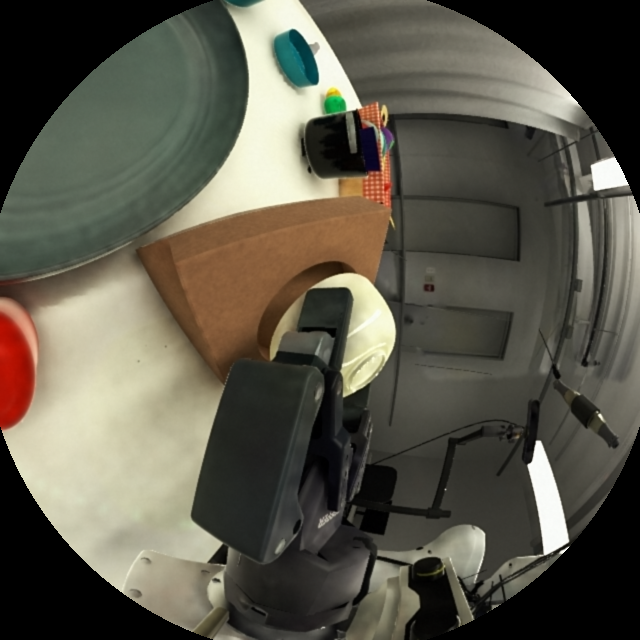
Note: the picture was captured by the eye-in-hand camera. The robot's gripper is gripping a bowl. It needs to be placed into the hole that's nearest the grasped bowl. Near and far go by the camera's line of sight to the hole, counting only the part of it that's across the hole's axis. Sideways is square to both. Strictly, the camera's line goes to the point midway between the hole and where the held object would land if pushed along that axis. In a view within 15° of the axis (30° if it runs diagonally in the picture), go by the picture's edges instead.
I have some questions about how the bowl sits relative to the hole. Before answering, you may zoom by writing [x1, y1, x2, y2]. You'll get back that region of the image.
[170, 190, 380, 400]
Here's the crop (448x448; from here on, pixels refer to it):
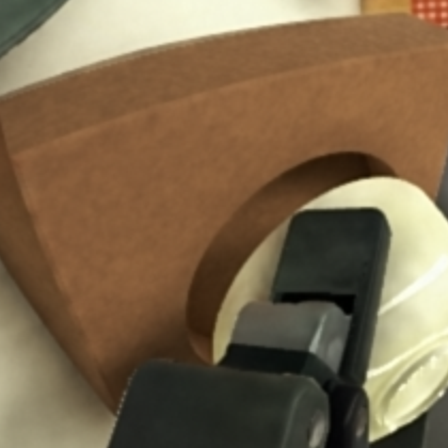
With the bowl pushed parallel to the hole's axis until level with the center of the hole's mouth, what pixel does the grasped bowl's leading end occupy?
(307, 273)
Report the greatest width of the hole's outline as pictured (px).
268 px
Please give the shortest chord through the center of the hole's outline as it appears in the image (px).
155 px
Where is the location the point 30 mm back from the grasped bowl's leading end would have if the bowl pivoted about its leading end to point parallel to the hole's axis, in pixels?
(405, 372)
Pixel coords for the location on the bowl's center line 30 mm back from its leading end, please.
(403, 370)
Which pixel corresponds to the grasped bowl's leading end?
(336, 302)
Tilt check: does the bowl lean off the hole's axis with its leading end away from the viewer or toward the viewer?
away
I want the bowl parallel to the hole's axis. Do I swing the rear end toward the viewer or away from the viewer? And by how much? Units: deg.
away, 4 deg
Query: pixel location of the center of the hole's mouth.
(307, 274)
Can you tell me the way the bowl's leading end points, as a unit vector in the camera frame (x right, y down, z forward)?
[-0.57, -0.57, 0.59]
